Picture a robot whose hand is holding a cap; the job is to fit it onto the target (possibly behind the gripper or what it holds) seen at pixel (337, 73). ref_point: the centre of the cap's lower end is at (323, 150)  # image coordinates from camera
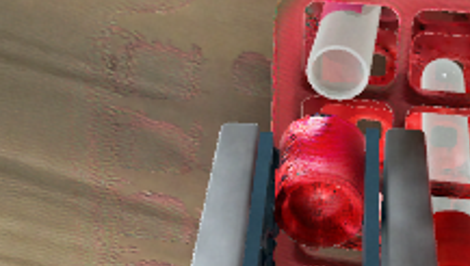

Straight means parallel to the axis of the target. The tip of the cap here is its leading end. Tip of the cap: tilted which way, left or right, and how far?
6° to the left
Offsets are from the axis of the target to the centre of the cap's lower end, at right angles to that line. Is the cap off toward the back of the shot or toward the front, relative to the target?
Toward the back
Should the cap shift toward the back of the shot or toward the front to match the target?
Toward the front
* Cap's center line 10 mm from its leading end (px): (321, 187)
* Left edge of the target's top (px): (306, 65)
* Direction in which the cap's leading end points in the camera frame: [0.04, -0.40, 0.92]
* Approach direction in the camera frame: [0.13, -0.37, 0.92]
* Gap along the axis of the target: 18.3 mm
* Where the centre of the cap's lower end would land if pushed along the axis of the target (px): (337, 94)
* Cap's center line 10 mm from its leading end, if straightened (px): (314, 185)
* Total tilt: 6°
